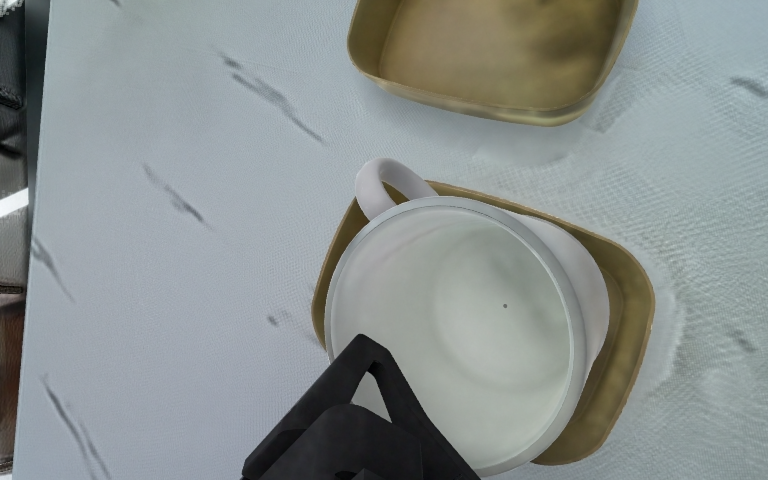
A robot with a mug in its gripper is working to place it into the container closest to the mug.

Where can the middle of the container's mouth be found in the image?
(460, 304)

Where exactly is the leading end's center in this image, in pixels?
(509, 304)

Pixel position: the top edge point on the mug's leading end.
(502, 214)

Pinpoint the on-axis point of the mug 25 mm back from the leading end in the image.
(494, 310)

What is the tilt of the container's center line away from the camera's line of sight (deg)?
12°

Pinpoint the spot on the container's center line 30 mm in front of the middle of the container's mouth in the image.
(447, 302)

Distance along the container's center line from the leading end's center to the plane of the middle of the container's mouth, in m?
Can't tell exactly from nearly end-on: probably 0.0000 to 0.0250 m. A look from the side would settle it.

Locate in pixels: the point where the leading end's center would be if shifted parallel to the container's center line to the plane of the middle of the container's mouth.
(512, 305)

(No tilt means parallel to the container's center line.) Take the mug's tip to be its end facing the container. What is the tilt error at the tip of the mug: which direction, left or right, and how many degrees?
Right, 9°

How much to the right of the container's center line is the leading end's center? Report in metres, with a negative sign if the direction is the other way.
0.0268

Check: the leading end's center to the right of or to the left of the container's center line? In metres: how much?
right, 0.0268 m

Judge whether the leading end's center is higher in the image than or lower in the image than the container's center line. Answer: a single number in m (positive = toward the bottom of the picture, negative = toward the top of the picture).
0.0005

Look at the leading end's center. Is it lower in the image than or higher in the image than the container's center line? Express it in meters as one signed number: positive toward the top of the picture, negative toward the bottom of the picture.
-0.0005

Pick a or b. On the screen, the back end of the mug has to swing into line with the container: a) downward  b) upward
b

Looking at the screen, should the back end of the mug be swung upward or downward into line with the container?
upward
